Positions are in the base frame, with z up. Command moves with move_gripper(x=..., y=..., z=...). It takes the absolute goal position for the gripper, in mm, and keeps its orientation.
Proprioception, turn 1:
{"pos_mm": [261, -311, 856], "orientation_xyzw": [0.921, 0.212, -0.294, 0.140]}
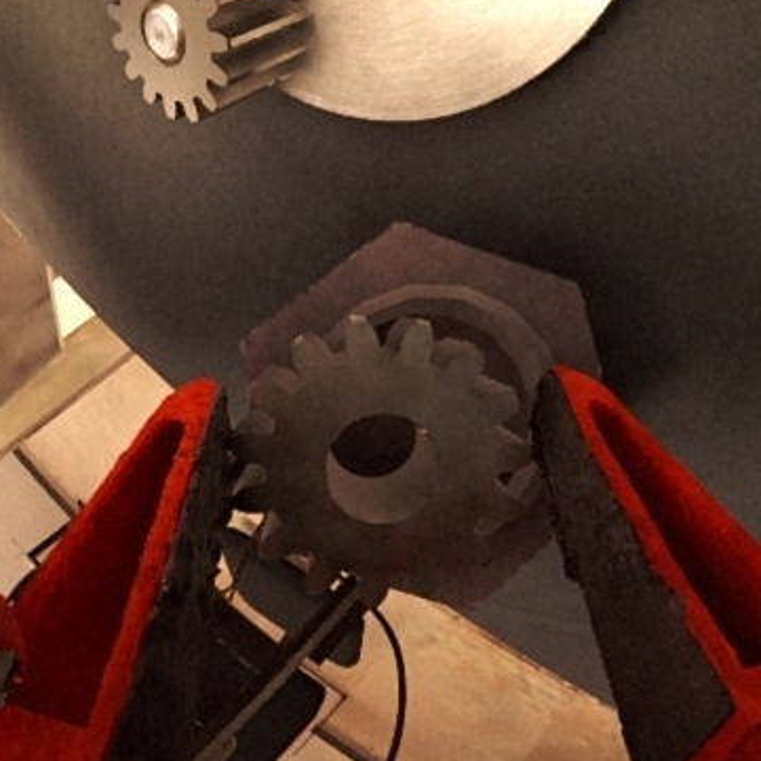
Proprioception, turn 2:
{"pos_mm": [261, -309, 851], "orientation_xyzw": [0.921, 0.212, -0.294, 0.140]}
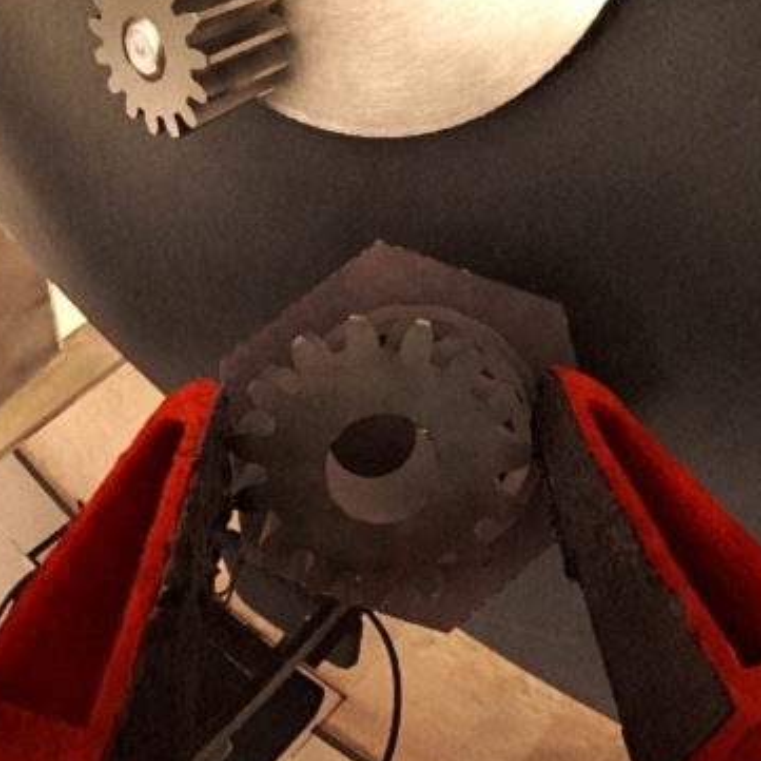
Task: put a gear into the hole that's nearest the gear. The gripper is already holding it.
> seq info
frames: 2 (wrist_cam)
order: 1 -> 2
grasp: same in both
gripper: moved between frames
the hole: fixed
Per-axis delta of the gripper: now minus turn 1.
[0, 2, -5]
